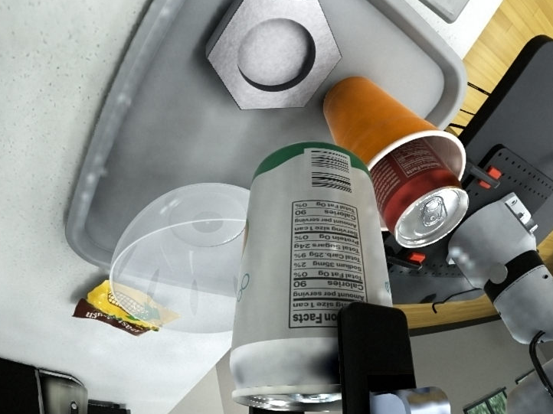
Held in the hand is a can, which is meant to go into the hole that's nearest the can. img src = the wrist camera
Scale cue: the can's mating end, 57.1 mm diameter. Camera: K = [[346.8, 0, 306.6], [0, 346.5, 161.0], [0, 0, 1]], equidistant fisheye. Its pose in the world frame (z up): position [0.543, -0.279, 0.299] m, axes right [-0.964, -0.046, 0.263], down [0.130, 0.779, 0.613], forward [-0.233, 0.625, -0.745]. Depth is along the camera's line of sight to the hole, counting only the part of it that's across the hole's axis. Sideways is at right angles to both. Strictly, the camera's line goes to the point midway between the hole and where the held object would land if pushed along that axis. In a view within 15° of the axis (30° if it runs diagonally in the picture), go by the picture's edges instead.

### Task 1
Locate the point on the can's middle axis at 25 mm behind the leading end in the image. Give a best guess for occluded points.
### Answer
(312, 216)

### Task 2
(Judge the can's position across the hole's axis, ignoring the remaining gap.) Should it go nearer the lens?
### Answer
Yes

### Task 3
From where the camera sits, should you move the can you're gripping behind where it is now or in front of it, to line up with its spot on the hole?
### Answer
In front

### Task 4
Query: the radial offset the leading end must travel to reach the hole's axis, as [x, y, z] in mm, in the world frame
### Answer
[-5.1, -17.3, 0.0]

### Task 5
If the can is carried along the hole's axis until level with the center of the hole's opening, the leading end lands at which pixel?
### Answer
(270, 78)

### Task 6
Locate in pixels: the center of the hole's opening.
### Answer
(277, 56)

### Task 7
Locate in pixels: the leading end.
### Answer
(311, 175)

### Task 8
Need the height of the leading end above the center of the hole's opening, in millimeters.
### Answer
114

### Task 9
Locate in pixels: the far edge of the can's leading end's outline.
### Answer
(325, 204)

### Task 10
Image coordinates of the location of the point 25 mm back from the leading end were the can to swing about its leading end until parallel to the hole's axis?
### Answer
(327, 212)

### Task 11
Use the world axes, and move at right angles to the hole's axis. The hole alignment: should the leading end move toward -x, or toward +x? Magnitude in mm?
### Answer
5 mm -x

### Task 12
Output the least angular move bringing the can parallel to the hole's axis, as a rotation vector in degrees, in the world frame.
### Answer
[4, -15, 0]

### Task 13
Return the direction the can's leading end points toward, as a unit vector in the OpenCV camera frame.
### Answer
[0.00, -0.68, 0.73]

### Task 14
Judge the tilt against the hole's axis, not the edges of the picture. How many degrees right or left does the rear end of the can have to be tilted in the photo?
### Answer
15° right.

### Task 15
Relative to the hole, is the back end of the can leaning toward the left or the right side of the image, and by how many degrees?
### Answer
Toward the left side, 15 degrees
